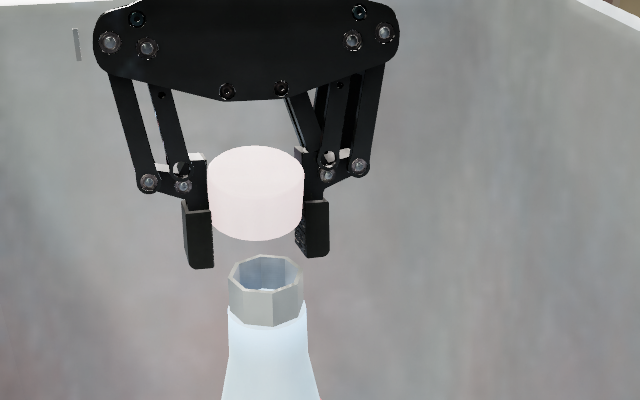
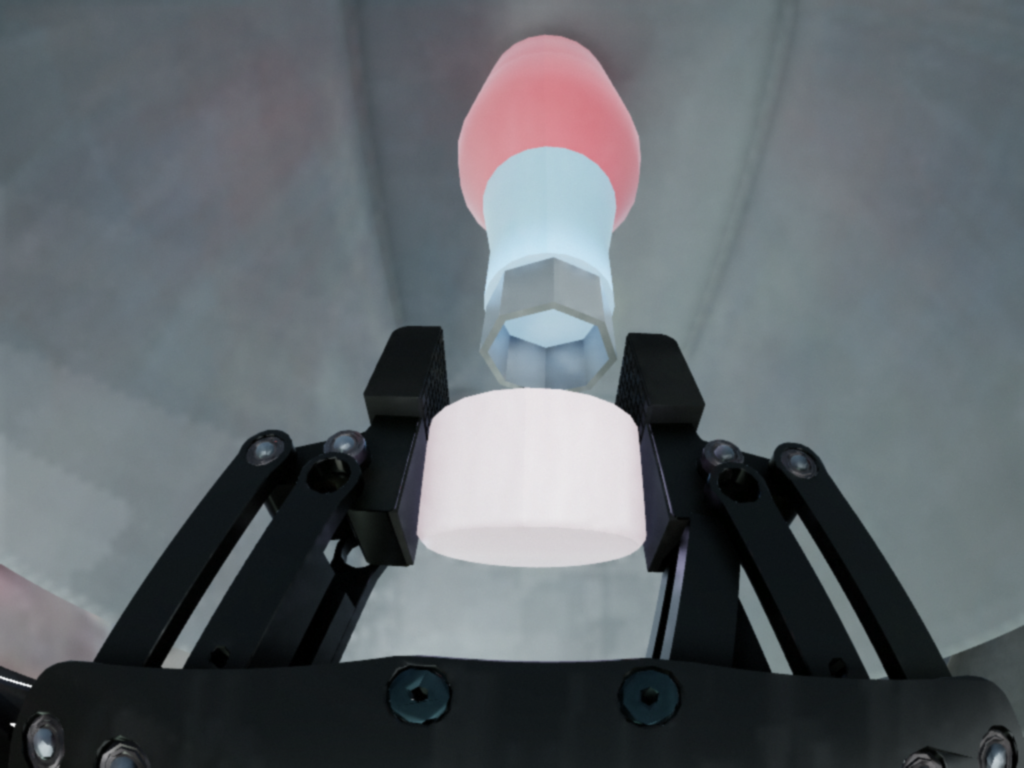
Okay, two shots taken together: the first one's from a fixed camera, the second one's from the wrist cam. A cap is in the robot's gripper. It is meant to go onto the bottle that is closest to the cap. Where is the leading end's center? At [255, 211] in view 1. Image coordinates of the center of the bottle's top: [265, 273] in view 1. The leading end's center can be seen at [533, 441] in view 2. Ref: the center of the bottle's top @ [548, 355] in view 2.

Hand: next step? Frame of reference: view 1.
Tilt the cap's rear end 3° left and 9° away from the camera, pivoting on its leading end. Move the cap 2.7 mm right and 3.4 mm toward the camera. Then slide it straight on.
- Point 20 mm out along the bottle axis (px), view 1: [263, 218]
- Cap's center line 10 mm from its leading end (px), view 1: [255, 185]
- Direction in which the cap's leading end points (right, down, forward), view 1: [-0.06, 0.82, 0.58]
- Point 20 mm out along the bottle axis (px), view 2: [547, 451]
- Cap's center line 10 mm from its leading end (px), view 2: [532, 508]
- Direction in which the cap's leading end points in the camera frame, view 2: [0.03, -0.86, 0.52]
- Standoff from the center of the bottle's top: 20.8 mm
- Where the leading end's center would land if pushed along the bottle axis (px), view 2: [537, 339]
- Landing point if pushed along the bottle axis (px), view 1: [257, 267]
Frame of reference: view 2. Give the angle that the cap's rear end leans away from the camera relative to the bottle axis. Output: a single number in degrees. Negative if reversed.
9
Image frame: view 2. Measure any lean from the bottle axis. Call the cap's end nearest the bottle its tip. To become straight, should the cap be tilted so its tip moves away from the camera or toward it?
It should be tilted so its tip moves away from the camera.
